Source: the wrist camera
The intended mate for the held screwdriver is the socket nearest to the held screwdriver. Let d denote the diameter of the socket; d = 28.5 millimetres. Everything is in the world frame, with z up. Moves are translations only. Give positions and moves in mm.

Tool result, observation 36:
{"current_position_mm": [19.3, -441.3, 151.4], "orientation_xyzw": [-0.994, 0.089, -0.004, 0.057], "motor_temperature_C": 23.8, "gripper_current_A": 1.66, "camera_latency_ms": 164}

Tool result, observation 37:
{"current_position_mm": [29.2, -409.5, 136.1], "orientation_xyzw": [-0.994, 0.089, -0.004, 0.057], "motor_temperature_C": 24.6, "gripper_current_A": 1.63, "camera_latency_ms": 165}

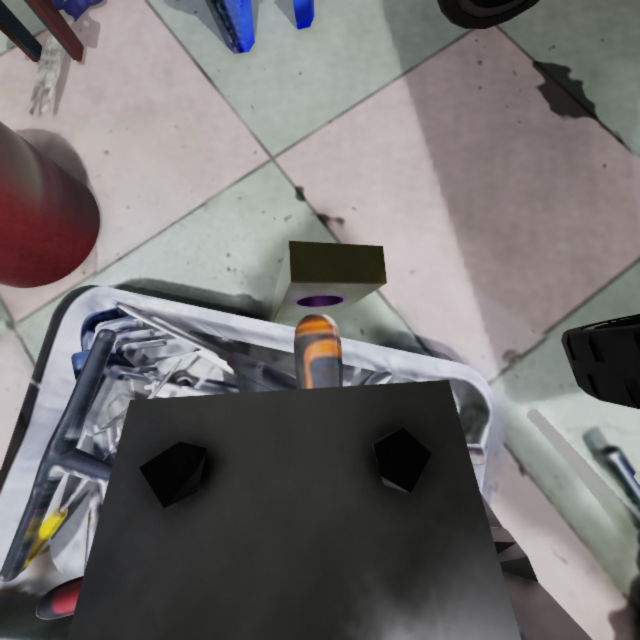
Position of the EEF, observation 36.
[19.3, -441.3, 151.4]
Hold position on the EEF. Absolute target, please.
[29.2, -409.5, 136.1]
